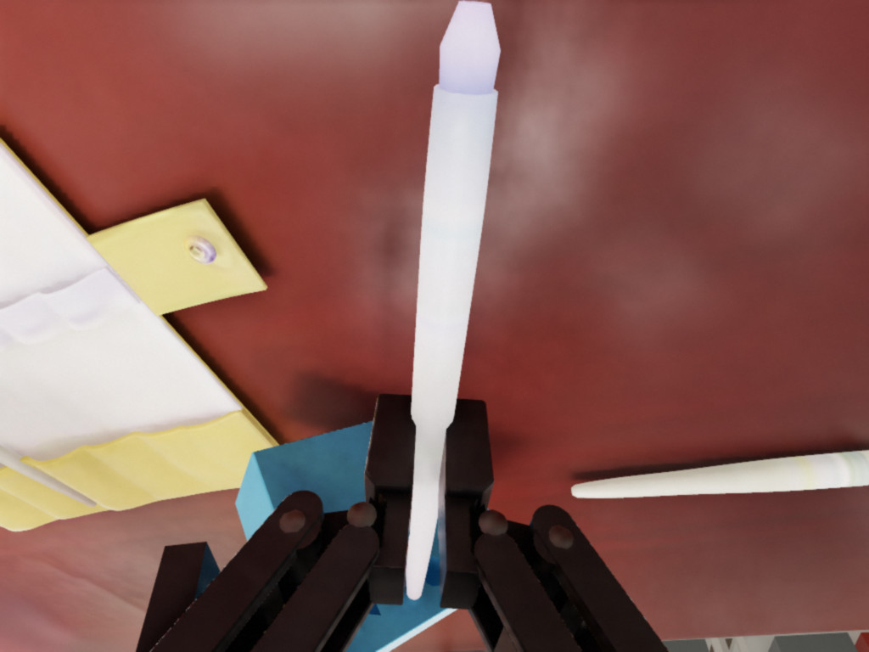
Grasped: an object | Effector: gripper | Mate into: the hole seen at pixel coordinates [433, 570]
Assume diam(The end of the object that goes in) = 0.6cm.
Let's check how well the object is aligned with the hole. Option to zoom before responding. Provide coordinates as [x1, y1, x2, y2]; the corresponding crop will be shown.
[340, 482, 510, 652]
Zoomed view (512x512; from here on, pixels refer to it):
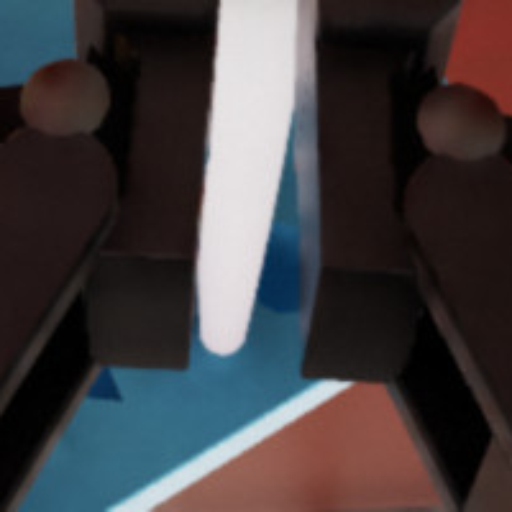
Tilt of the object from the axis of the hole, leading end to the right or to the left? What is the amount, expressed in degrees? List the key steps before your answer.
Leading end at (222, 336)
50 mm back along its center line: (250, 66)
If it were straight, that would be at (469, 110)
The difference has a component of 206.5 px to the left
At about 12.27 px/mm, that's 206.5 / 12.27 = 16.8 mm
Its tail end leans asin(16.8 / 50) = 20° that way, so its leading end points to the right
=> 20 degrees right
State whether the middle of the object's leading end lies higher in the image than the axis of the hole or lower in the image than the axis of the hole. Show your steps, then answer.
Leading end at (222, 336), hole at (280, 266)
Gap along the axis ≈ 0.4 mm
Pushed straight in, it lands at (220, 337)
Its miss has a component of 81.2 px toward the bottom of the picture
Scale that way ≈ 10.67 px/mm
Offset = 81.2 / 10.67 = 7.6 mm
=> Lower
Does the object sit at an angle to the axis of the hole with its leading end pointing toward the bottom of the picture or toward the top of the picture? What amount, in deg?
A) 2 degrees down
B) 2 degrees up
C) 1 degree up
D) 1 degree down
A
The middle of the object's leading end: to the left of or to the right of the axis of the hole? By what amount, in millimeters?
6.3 mm left
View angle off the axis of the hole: 31 degrees
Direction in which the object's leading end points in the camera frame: [-0.07, 0.76, 0.65]
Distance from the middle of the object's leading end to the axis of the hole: 9.9 mm
